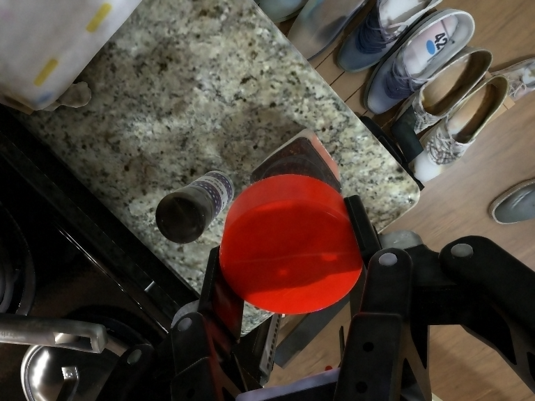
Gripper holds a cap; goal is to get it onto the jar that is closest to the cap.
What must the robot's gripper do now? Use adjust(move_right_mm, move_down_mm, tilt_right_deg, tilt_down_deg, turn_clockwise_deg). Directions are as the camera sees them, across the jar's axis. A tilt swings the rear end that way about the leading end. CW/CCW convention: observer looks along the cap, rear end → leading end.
adjust(-8.1, 11.4, -7, -13, 0)
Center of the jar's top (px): [290, 198]
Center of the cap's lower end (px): [288, 231]
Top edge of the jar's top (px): [291, 162]
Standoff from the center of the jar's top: 94.8 mm
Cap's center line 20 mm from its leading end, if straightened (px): [283, 250]
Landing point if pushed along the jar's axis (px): [302, 182]
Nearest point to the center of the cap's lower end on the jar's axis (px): [270, 254]
